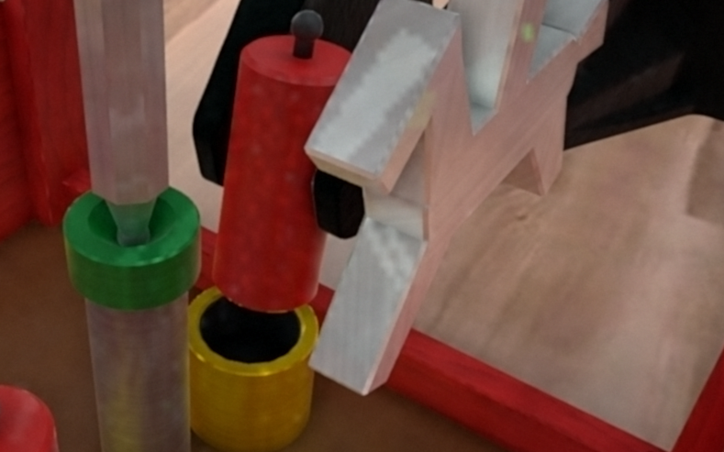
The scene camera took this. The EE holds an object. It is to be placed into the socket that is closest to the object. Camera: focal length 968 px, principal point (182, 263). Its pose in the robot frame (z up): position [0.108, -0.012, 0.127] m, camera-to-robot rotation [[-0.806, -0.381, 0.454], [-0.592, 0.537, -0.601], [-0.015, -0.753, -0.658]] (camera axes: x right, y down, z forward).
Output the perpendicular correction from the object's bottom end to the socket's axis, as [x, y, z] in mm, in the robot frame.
[4.6, -4.5, 0.0]
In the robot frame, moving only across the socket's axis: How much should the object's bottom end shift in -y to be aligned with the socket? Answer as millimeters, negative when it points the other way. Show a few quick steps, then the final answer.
Move right ≈ -1.6 mm, along [-0.86, -0.52, 0.00]
Move away from the camera ≈ 6.3 mm, along [0.52, -0.86, 0.00]
y: -1.6 × -0.52 + 6.3 × -0.86 = -4.6 mm
Answer: 4.6
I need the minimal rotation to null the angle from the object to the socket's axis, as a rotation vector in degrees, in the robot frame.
[-10, 0, 0]
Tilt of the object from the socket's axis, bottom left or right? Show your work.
Bottom at (263, 284)
30 mm back along its center line: (299, 72)
If it were straight, that would be at (274, 87)
The difference has a component of 24.8 px right
At about 8.8 px/mm, that's 24.8 / 8.8 = 2.8 mm
Its upper end leans asin(2.8 / 30) = 5° that way, so its bottom points left
Answer: left
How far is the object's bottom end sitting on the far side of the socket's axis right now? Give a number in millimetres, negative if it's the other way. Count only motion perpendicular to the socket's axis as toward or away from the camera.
-6.3
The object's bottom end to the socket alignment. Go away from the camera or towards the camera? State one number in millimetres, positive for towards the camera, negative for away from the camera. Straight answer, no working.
-6.3
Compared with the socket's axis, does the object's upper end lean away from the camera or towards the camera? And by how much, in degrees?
9° away
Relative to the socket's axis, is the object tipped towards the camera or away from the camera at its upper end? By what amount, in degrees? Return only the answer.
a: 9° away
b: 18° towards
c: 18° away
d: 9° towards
a
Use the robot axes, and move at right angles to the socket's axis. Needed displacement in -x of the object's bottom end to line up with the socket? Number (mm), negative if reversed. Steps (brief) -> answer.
Move right ≈ -1.6 mm, along [-0.86, -0.52, 0.00]
Move away from the camera ≈ 6.3 mm, along [0.52, -0.86, 0.00]
x: -1.6 × -0.86 + 6.3 × 0.52 = 4.7 mm
Answer: -4.7
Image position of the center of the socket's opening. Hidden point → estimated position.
(250, 324)
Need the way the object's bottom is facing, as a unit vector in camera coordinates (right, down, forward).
[-0.09, 0.83, 0.55]
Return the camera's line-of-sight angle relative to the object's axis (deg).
56
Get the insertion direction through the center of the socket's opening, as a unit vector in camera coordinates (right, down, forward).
[0.01, 0.75, 0.66]
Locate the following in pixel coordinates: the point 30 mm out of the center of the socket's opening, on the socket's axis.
(257, 156)
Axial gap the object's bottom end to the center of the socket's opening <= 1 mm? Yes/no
no
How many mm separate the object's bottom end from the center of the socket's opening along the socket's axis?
13.8 mm
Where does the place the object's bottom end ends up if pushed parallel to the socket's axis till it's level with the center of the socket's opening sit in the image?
(259, 355)
